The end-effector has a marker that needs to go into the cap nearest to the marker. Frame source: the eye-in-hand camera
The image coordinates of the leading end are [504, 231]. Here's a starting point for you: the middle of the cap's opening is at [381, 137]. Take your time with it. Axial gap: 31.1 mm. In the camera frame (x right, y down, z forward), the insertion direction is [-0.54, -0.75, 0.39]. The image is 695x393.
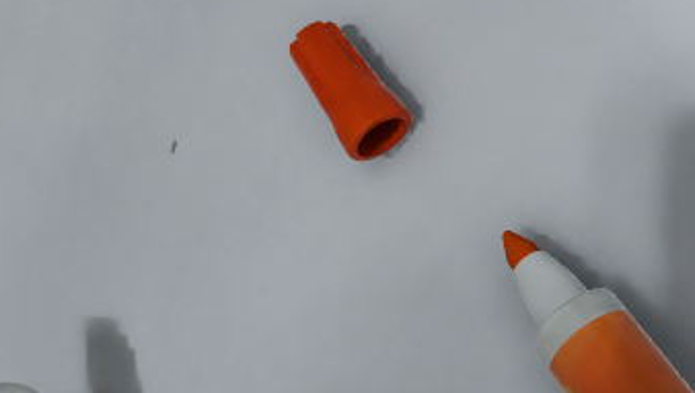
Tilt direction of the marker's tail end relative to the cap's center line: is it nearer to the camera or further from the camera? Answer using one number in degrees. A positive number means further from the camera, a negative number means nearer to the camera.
-12
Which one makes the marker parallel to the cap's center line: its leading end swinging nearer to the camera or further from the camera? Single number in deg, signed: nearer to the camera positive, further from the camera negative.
12
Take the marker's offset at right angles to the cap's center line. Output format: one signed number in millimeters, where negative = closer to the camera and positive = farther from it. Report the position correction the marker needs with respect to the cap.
2.6
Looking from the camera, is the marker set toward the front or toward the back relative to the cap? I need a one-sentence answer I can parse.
It is set toward the front.
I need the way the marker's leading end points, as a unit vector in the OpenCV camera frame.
[-0.49, -0.65, 0.58]
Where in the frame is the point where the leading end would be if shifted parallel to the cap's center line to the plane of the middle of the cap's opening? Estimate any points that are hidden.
[413, 107]
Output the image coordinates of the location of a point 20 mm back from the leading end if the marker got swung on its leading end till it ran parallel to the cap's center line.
[569, 320]
